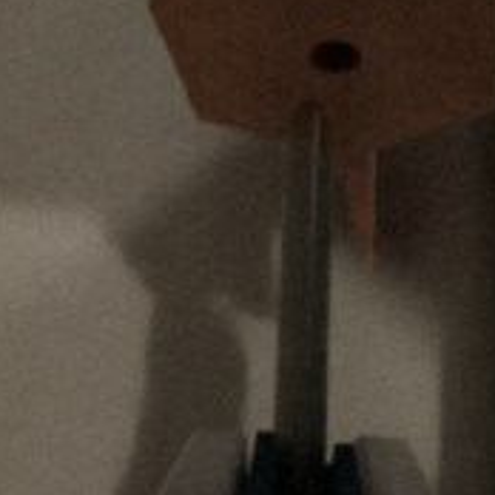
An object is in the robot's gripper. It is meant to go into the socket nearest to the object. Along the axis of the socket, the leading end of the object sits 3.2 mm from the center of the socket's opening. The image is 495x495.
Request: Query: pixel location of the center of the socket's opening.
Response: [335, 57]

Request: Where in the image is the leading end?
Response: [311, 84]

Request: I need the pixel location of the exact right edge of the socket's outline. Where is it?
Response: [361, 58]

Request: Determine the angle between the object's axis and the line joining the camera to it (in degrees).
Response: 50

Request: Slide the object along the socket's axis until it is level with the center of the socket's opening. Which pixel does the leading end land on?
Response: [312, 65]

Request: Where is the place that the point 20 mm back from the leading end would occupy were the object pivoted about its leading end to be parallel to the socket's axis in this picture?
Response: [304, 215]

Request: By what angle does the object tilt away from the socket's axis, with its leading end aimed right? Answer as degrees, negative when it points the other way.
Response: 0

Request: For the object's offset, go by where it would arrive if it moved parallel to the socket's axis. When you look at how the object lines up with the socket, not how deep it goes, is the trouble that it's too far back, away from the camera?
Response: Yes

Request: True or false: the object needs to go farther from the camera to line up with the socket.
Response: False
